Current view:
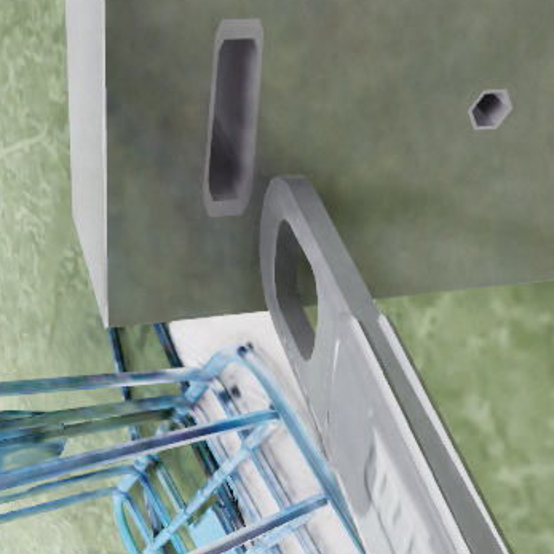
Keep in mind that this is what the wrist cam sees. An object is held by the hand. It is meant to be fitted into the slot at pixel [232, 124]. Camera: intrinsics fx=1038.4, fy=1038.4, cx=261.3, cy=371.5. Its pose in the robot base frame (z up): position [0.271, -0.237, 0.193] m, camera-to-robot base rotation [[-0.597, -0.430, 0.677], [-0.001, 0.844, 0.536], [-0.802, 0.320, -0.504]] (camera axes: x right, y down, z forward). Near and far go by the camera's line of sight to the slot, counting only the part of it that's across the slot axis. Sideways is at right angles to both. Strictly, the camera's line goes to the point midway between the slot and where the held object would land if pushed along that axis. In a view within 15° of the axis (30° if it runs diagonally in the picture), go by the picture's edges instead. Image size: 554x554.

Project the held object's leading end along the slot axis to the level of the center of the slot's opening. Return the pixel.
(270, 214)
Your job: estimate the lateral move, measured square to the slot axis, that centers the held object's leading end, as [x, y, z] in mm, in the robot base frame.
[-0.1, -15.9, 7.0]
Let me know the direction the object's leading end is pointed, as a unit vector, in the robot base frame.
[0.91, -0.14, -0.39]
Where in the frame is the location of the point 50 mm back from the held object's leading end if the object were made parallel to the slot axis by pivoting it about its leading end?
(391, 436)
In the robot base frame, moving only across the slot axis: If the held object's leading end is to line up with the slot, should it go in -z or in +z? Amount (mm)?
+z, 7 mm
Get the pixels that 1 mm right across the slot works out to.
7.0
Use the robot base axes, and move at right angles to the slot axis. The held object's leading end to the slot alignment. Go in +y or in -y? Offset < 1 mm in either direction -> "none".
-y
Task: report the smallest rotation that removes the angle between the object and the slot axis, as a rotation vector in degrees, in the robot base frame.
[-1, -3, -1]
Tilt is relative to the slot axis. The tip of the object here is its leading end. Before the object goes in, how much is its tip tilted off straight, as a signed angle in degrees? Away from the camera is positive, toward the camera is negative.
+2.2°
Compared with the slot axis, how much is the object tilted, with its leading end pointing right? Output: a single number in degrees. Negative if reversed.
2.0
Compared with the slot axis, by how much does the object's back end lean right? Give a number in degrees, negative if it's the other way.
-2.0
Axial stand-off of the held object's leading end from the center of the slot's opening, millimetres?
1 mm
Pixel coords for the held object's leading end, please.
(272, 216)
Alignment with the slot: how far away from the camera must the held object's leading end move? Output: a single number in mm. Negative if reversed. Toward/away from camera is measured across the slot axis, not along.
-17
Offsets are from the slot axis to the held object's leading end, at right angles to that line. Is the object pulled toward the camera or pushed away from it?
pushed
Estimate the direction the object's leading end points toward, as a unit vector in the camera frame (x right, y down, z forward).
[-0.23, -0.63, 0.74]
